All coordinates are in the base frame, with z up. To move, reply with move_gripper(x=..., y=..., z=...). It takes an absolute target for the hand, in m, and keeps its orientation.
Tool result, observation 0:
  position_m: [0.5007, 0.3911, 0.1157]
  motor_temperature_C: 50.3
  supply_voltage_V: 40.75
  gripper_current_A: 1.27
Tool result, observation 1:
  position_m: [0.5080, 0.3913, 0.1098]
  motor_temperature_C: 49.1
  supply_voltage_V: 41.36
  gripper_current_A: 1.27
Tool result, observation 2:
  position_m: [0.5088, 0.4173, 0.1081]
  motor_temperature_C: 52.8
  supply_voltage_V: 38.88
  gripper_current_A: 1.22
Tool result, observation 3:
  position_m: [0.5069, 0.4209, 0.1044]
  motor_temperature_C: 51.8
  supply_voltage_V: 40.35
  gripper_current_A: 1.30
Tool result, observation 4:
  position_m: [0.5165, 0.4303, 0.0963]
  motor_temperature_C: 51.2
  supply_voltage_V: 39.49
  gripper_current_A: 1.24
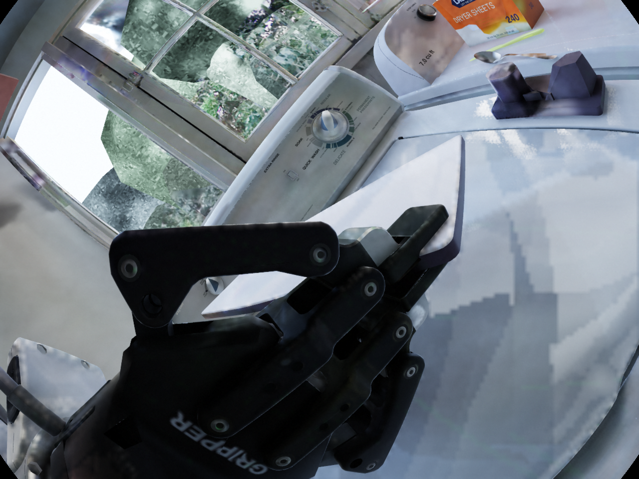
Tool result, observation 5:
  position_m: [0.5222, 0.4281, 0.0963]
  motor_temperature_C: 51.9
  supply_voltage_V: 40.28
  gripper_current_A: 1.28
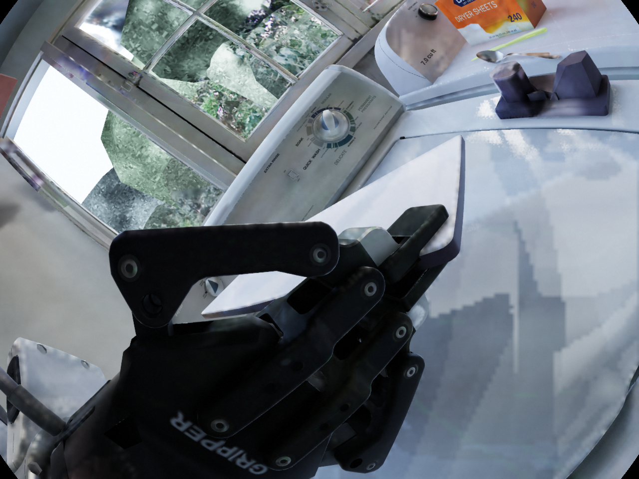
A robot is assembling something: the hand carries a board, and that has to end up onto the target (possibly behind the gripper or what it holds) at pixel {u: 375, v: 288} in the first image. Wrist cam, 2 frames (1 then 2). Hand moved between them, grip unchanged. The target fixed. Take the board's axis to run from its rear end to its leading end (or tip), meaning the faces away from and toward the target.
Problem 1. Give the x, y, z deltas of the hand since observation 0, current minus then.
[0.0215, 0.0370, -0.0194]

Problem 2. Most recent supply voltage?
40.28 V

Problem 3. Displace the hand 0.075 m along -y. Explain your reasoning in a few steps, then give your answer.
Now at [0.5222, 0.4281, 0.0963]
Move by [0.0000, -0.0750, 0.0000]
x: 0.5222 + 0.0000 = 0.5222
y: 0.4281 - 0.0750 = 0.3531
z: 0.0963 + 0.0000 = 0.0963
Final answer: move_gripper(x=0.5222, y=0.3531, z=0.0963)
